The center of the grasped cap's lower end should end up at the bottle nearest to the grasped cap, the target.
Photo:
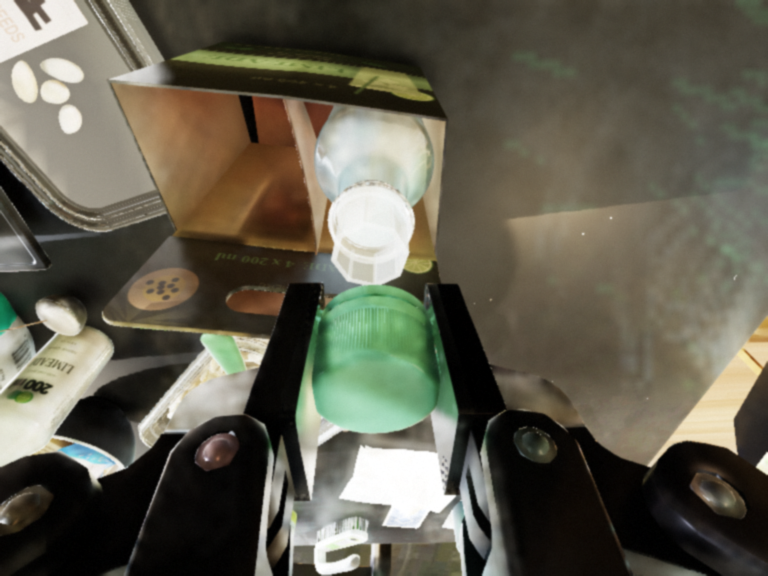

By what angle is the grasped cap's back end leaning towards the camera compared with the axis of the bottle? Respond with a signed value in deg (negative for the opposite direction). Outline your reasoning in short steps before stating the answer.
If it were straight, the grasped cap would be seen about 44° from end-on
It's seen about 44° from end-on
Its back end leans 44 - 44 = 0°
=> 0
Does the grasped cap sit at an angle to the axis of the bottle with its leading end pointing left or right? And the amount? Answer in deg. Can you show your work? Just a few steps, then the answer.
Leading end at [374, 327]
10 mm back along its center line: [375, 361]
If it were straight, that would be at [374, 361]
The difference has a component of 1.2 px right
At about 4.9 px/mm, that's 1.2 / 4.9 = 0.2 mm
Its back end leans asin(0.2 / 10) = 1° that way, so its leading end points left
=> left, 1°
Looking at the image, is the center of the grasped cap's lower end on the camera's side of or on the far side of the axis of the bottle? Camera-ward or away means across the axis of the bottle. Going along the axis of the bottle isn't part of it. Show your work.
Leading end at [374, 327], bottle at [369, 256]
Gap along the axis ≈ 22.5 mm
Pushed straight on, it lands at [376, 269]
Its miss has a component of 12.8 px away from the camera
Scale that way ≈ 3.07 px/mm
Offset = 12.8 / 3.07 = 4.2 mm
=> far side
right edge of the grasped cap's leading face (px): [429, 328]
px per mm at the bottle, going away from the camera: 3.2
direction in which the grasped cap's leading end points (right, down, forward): [-0.03, -0.62, 0.79]
